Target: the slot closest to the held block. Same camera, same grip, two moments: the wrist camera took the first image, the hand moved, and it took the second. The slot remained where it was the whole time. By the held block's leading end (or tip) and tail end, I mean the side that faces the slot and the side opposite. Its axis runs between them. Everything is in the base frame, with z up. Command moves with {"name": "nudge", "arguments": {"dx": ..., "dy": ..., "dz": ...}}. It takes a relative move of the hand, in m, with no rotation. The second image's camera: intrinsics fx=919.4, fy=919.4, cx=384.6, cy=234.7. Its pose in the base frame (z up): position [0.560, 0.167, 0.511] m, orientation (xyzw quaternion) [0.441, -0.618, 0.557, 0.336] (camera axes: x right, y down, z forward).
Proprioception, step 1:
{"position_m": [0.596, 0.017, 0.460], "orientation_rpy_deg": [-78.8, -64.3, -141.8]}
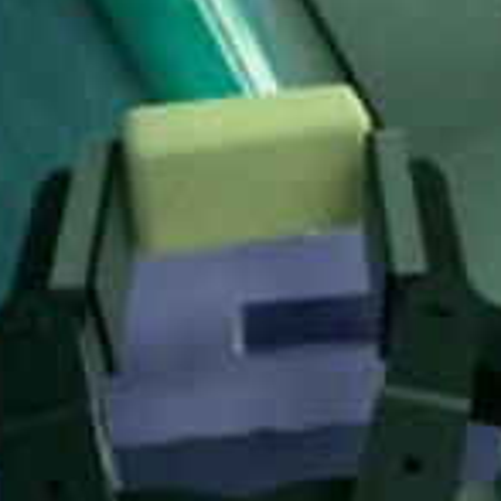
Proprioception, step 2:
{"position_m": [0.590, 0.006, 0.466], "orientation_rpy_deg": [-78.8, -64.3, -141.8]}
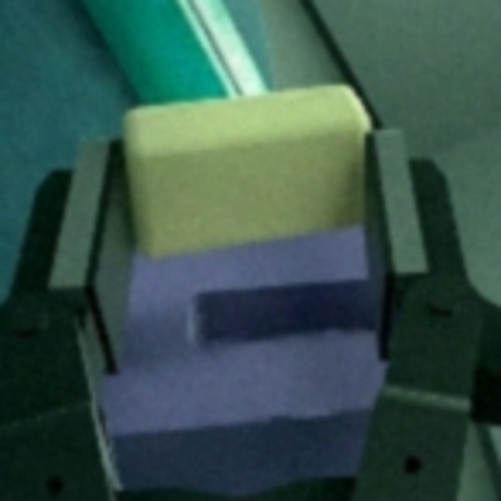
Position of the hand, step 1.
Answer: [0.596, 0.017, 0.460]

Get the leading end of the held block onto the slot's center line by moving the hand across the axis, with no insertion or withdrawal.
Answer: {"name": "nudge", "arguments": {"dx": 0.002, "dy": -0.007, "dz": 0.006}}

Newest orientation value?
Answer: [-78.8, -64.3, -141.8]
